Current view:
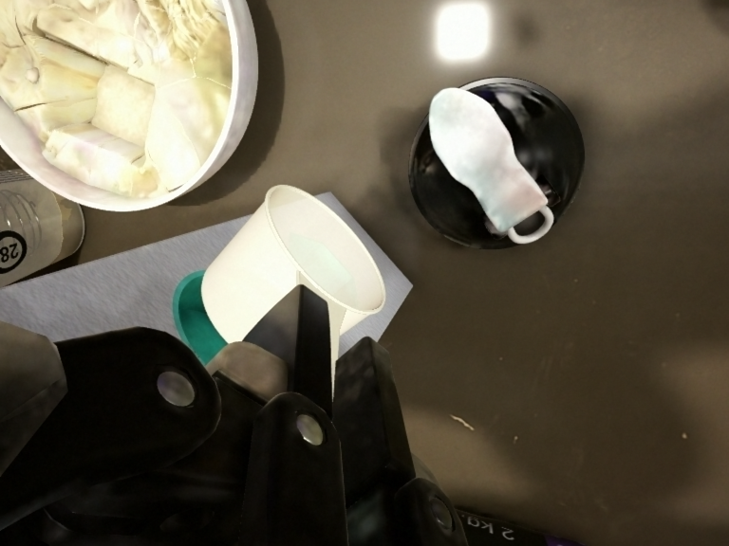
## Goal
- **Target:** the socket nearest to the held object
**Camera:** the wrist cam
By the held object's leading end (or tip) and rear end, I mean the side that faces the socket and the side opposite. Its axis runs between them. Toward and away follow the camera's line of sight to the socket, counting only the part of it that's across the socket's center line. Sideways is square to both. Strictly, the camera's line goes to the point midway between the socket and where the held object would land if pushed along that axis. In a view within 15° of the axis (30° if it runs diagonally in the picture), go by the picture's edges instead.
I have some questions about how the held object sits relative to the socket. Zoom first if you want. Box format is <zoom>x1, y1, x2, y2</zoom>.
<zoom>100, 220, 360, 480</zoom>
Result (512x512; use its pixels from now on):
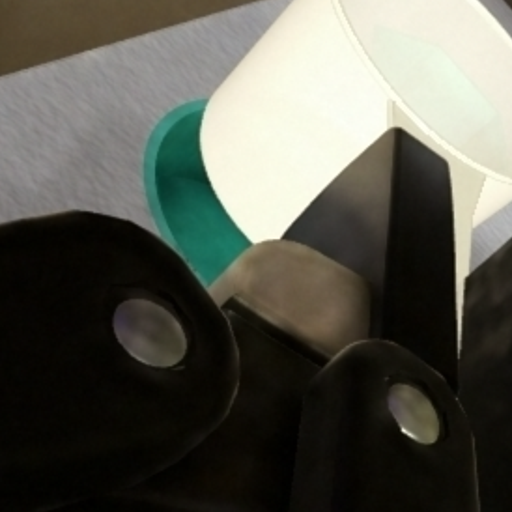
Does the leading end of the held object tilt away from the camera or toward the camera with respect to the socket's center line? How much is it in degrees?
toward, 1°
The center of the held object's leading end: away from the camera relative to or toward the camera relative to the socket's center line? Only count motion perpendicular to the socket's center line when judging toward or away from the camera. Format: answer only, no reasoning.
away
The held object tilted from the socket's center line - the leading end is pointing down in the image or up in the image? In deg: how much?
up, 1°
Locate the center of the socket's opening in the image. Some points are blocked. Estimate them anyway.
[281, 215]
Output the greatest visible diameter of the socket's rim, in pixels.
277 px
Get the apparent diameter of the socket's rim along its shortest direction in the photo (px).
174 px
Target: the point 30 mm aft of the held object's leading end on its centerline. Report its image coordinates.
[426, 79]
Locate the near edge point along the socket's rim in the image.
[209, 283]
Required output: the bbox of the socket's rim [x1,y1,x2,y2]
[155, 107, 387, 337]
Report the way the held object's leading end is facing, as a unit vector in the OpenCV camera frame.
[-0.71, 0.60, 0.37]
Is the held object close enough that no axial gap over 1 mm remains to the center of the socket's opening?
no
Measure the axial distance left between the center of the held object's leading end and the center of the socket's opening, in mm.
6.8 mm
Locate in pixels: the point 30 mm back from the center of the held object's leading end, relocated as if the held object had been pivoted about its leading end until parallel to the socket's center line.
[424, 78]
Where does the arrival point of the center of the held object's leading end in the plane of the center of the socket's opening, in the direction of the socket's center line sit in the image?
[284, 209]
